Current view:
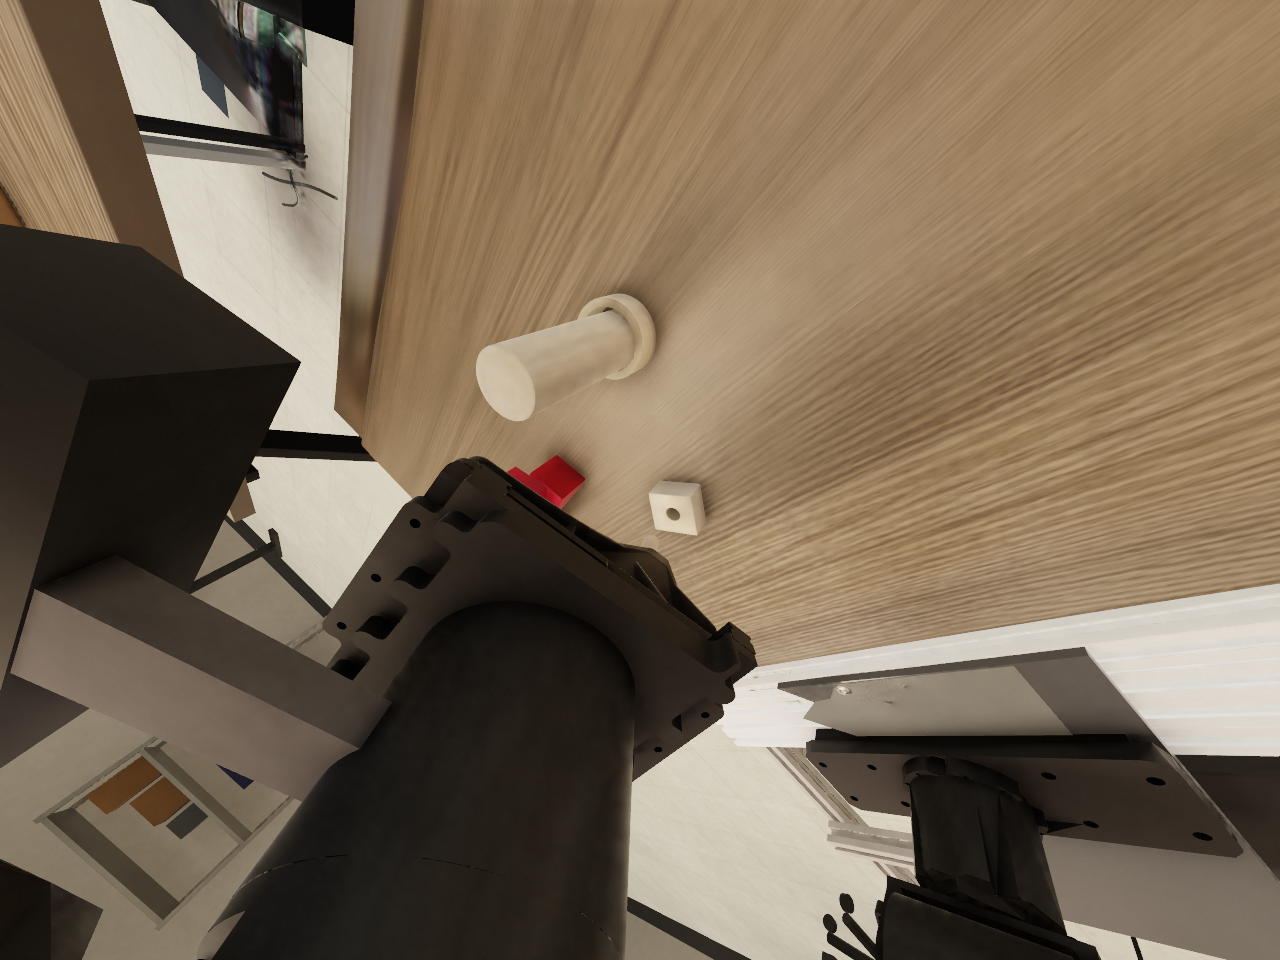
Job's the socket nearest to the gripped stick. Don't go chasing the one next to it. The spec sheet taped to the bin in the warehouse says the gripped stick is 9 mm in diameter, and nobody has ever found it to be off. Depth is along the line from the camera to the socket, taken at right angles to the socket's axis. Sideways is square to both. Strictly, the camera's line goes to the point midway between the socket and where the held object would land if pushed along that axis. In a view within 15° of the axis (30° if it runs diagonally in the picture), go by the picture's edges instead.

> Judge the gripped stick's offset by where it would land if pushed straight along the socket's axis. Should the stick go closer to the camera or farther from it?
Closer
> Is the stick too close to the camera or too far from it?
Too far
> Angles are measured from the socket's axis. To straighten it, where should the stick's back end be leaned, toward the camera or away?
It should be leaned away from the camera.
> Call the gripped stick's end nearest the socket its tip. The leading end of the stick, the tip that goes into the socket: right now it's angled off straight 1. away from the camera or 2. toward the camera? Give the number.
1
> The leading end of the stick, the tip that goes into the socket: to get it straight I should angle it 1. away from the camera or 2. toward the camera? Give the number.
2
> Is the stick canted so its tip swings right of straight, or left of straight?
Left
